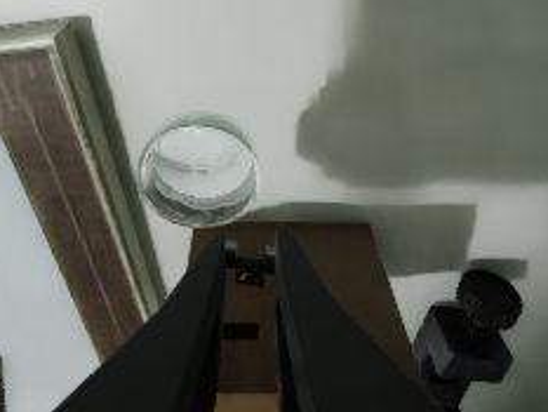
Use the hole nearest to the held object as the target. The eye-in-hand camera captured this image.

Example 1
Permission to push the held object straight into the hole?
No. Turn the held object 10° counterclockwise, as seen from its rear end. Move the held object 4.8 mm left and 1.7 mm farther from the camera. Then slide it straight in.
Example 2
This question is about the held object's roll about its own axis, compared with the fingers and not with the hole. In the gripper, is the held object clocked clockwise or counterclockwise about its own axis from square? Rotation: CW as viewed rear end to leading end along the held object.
Clockwise
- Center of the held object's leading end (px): [250, 283]
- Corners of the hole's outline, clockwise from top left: [203, 322], [259, 323], [259, 339], [201, 339]
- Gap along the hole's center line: 19.6 mm
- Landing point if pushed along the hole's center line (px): [249, 336]
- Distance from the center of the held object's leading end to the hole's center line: 5.1 mm
